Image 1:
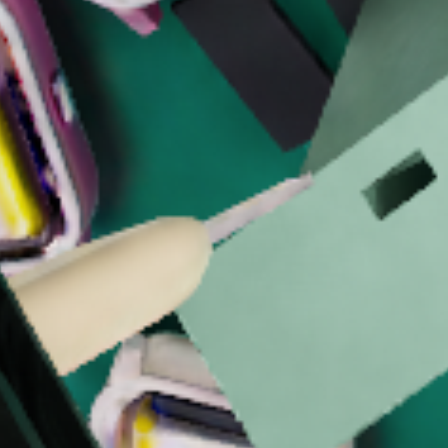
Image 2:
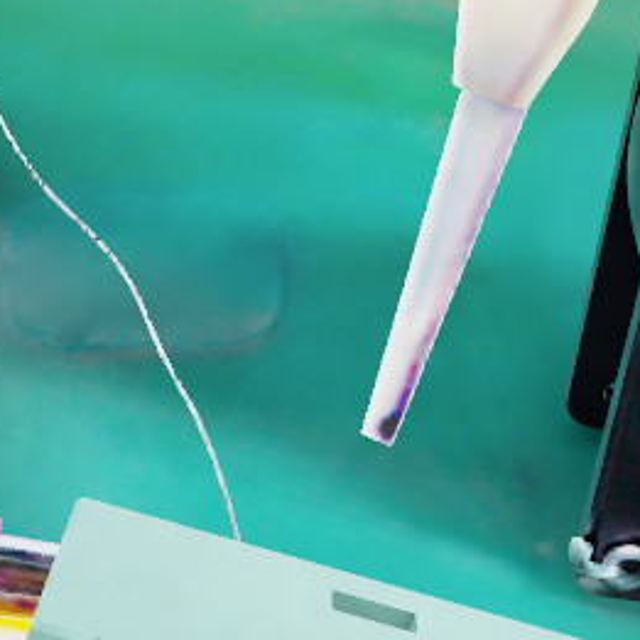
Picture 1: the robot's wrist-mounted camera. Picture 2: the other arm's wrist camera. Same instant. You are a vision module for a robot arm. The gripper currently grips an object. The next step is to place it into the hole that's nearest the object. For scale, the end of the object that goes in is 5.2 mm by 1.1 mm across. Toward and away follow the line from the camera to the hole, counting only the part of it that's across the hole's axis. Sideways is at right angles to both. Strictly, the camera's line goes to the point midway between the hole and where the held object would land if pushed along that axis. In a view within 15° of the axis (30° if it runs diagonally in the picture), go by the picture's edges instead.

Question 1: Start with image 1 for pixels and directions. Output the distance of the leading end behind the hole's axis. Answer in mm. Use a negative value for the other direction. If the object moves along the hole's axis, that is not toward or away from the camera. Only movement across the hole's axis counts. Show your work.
Image 1: leading end at (299, 183), hole at (399, 185)
Image 2: leading end at (377, 438), hole at (374, 611)
Let g be the gap along the axis, d the offset away from image 1's camera, and s the offset downward in image 1
s ≈ -3.9 mm
In image 1 it looks 8.1 mm out along the axis: 0.33 g + 0.94 d + 0.02 s = 8.1
In image 2 it looks 13.2 mm out along the axis: 0.88 g - 0.01 d - 0.47 s = 13.2
Solving: g = 13.0 mm, d = 4.1 mm
Final answer: 4.1
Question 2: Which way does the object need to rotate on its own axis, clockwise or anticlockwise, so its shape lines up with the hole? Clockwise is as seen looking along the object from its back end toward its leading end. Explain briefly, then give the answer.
Across its leading end, its midline runs from (297, 177) to (301, 189)
Matched to the hole, that would run from (296, 177) to (303, 188)
So it's rolled about 16° clockwise
Final answer: Anticlockwise
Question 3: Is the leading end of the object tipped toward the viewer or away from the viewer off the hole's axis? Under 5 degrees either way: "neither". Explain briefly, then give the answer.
Leading end at (299, 183)
50 mm back along its center line: (80, 300)
If it were straight, that would be at (64, 290)
The difference has a component of 11.3 px toward the viewer
At about 12.92 px/mm, that's 11.3 / 12.92 = 0.9 mm
Its back end leans asin(0.9 / 50) = 1° that way, so its leading end points away from the viewer
Final answer: neither
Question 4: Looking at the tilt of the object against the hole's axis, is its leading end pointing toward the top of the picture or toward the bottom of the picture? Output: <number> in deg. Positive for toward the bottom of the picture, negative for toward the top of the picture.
-1
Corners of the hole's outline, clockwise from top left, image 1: (360, 191), (419, 147), (438, 178), (379, 221)
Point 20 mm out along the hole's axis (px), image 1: (331, 220)
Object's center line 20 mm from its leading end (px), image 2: (451, 220)
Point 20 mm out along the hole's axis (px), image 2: (445, 394)
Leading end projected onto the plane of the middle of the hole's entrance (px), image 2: (334, 572)
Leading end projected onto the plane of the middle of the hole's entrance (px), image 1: (344, 162)
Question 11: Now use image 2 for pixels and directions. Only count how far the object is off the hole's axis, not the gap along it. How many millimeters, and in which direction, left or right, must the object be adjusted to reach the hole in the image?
4.1 mm, right
